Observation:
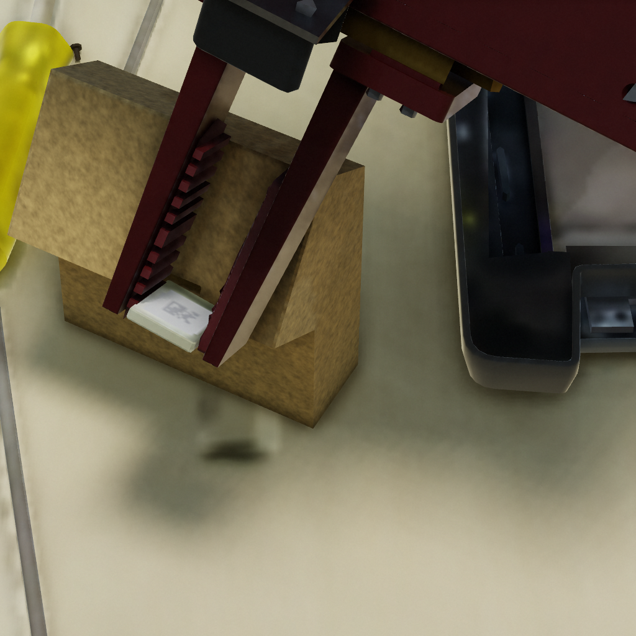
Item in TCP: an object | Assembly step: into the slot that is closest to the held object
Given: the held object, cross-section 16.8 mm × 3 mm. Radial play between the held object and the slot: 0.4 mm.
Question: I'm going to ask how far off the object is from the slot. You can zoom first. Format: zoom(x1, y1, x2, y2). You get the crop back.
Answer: zoom(110, 180, 340, 410)
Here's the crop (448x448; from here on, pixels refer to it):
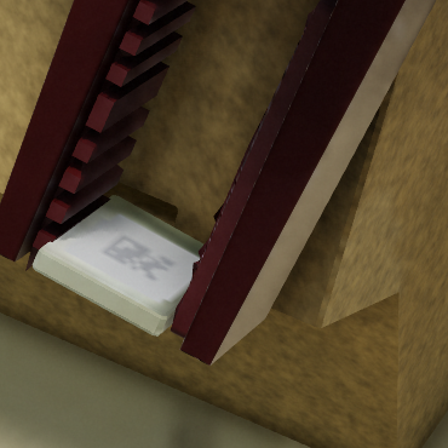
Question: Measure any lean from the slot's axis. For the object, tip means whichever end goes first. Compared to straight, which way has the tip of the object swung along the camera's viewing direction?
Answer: Away from the camera
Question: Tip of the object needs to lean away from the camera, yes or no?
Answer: No
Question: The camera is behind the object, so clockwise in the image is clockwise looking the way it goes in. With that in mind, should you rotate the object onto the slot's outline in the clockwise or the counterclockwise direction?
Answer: Rotate it in the counterclockwise direction.
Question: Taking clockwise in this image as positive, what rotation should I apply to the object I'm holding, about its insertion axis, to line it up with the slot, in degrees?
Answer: -9°
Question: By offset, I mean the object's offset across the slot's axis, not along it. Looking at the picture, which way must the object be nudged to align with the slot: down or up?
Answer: Up
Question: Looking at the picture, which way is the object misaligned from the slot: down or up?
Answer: Down
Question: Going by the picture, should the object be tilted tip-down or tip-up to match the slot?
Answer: tip-down
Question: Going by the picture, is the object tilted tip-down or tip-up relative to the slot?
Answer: tip-up
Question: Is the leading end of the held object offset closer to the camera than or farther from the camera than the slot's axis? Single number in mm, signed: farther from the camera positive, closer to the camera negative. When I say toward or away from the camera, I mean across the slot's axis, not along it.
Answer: -9.4
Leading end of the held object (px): (170, 236)
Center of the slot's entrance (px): (112, 195)
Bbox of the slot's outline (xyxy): [45, 154, 179, 235]
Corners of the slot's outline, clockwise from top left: (53, 154), (179, 207), (171, 235), (45, 182)
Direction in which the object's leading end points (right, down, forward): [0.28, -0.25, 0.93]
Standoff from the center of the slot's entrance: 7.7 mm
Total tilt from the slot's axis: 8°
